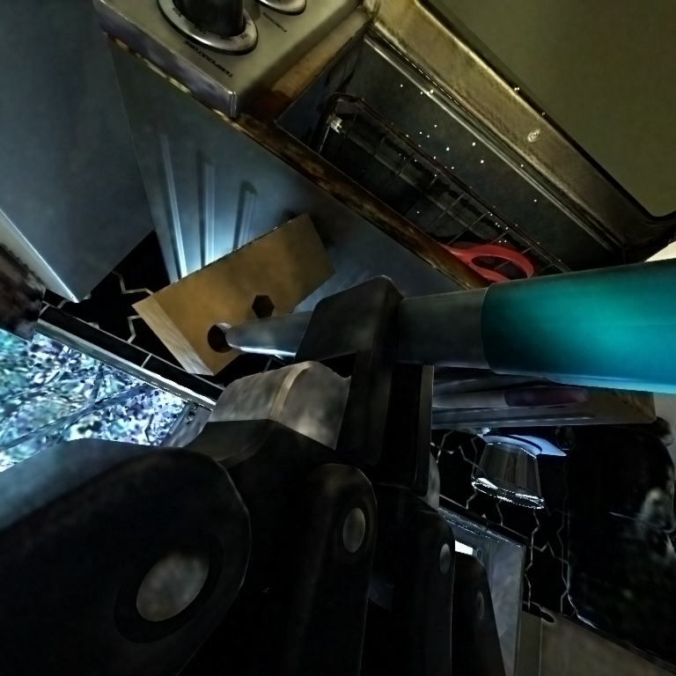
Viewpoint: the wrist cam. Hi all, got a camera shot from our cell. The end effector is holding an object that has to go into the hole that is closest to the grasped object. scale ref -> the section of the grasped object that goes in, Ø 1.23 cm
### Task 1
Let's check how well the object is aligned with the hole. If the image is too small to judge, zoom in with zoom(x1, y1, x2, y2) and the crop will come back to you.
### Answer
zoom(150, 300, 300, 450)
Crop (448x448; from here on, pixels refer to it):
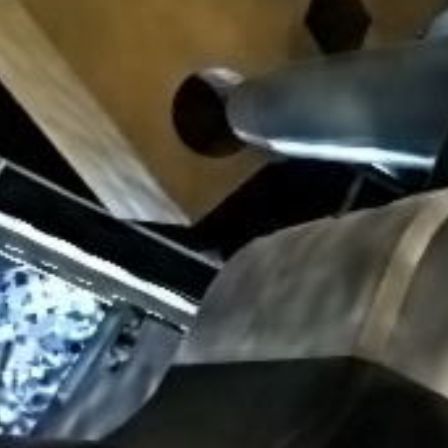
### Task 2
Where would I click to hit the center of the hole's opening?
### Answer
(217, 112)
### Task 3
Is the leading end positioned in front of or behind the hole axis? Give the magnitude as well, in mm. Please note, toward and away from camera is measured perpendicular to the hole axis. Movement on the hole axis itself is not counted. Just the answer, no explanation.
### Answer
in front, 1.6 mm
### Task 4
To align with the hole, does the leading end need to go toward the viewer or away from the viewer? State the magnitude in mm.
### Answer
away, 1.6 mm
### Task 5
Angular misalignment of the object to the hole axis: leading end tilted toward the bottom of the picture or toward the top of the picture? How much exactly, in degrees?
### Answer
up, 1.4°
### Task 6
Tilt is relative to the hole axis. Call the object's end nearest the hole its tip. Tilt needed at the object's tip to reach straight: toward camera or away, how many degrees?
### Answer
Toward, 2.0°
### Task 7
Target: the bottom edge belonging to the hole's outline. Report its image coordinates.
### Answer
(221, 158)
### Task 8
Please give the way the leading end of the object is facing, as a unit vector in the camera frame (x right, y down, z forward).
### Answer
[-0.71, 0.01, 0.70]
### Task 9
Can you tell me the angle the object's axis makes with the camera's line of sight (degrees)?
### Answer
25.8°
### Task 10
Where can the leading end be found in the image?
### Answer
(257, 110)
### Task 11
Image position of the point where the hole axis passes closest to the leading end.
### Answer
(267, 108)
